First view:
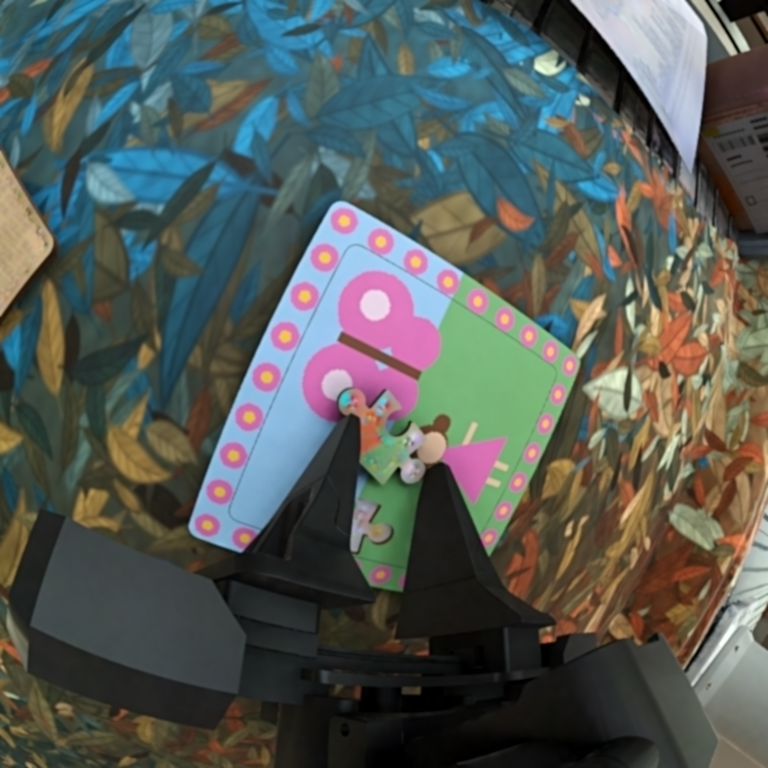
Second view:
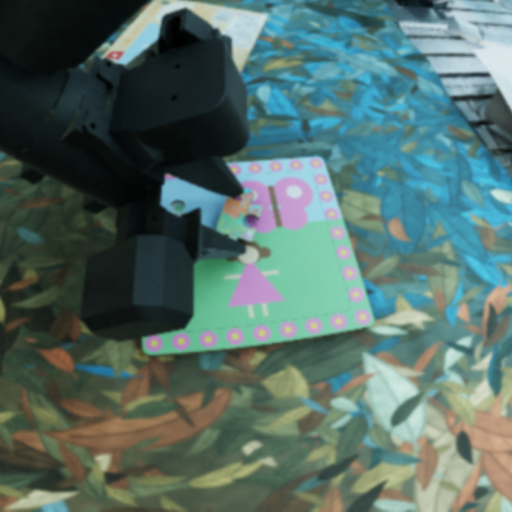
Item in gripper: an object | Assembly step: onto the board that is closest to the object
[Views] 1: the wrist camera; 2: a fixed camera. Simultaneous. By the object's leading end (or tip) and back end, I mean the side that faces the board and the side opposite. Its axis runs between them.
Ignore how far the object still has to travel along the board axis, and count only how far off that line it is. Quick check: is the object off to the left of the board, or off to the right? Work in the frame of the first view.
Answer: It's off to the left.

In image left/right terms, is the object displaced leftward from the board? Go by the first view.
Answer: Yes

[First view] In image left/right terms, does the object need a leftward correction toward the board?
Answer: No

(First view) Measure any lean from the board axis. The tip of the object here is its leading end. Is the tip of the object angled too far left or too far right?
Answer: Too far left

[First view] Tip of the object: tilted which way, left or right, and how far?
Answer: 5° to the left

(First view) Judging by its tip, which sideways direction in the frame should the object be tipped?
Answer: Right

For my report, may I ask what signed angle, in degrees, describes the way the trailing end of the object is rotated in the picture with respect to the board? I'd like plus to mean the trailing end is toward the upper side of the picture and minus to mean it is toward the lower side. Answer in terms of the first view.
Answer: -4°

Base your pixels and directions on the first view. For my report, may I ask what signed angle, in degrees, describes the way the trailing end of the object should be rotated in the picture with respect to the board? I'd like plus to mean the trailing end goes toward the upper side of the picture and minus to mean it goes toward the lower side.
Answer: +4°

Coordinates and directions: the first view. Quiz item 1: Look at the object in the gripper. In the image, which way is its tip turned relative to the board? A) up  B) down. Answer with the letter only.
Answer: A

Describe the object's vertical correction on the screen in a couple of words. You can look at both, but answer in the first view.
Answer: Move it down
